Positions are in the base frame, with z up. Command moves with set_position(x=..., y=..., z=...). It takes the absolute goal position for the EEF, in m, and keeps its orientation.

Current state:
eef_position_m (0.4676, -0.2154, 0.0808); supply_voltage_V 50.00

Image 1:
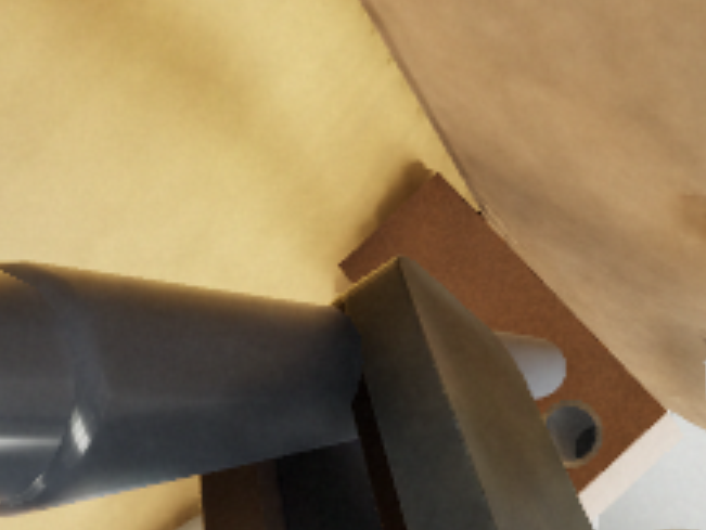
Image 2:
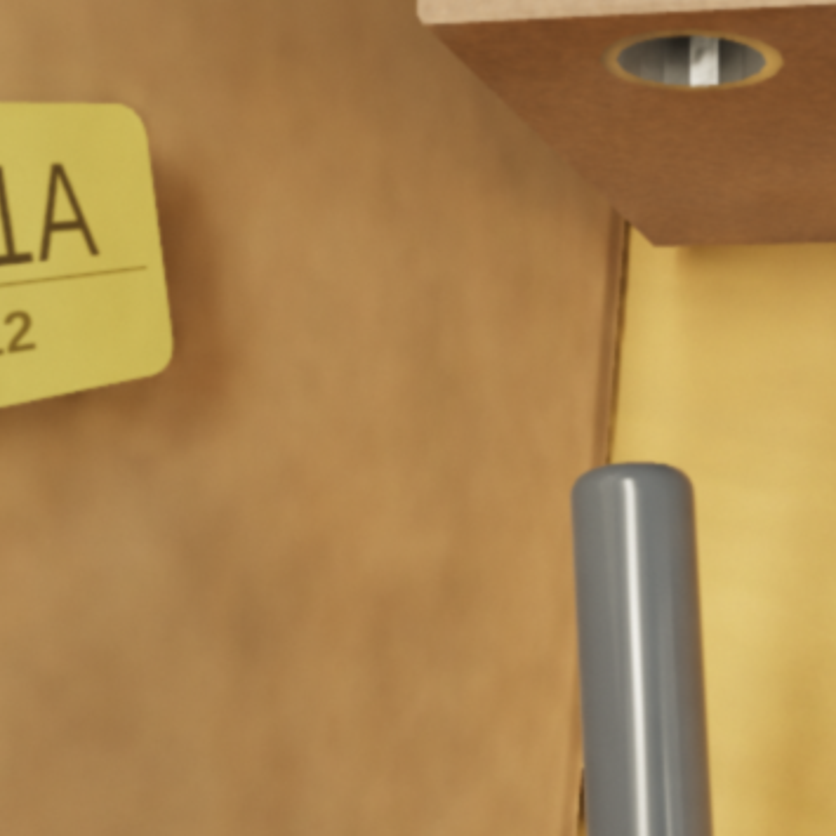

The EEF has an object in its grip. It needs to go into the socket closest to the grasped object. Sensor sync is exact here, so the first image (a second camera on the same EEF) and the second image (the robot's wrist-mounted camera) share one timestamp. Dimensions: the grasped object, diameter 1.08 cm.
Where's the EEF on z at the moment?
0.0808
